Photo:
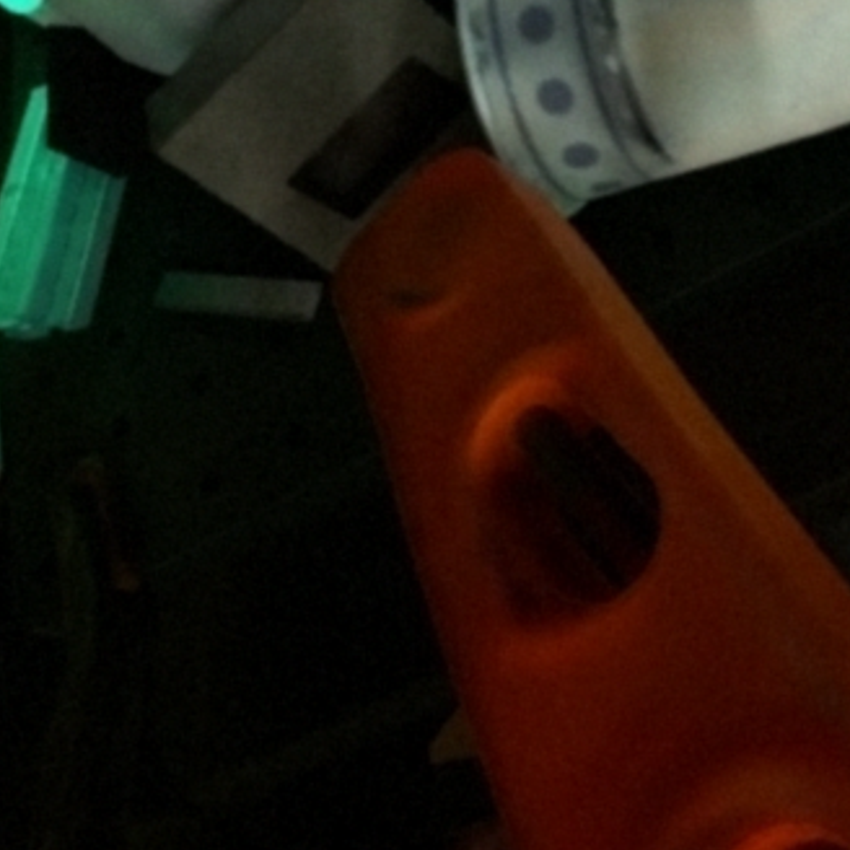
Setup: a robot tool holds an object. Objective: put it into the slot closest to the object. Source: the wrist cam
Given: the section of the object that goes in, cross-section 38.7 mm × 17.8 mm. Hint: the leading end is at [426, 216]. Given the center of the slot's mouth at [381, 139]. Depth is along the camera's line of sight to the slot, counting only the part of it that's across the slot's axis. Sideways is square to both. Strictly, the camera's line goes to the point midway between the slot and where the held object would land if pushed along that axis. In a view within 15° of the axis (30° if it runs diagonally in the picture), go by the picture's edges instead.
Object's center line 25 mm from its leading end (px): [466, 293]
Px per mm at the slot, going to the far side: 4.0
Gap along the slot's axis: 35 mm
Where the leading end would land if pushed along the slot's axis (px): [382, 136]
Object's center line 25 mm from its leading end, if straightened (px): [467, 289]
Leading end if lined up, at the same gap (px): [425, 219]
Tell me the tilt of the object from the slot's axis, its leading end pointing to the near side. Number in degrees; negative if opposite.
1
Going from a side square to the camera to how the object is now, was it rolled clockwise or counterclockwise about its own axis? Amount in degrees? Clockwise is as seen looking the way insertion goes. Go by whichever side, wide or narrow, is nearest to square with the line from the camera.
19 deg counterclockwise
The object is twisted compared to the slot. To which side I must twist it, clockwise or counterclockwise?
Counterclockwise
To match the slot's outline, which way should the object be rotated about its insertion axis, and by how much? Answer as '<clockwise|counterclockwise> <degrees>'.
counterclockwise 2
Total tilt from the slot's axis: 1 deg
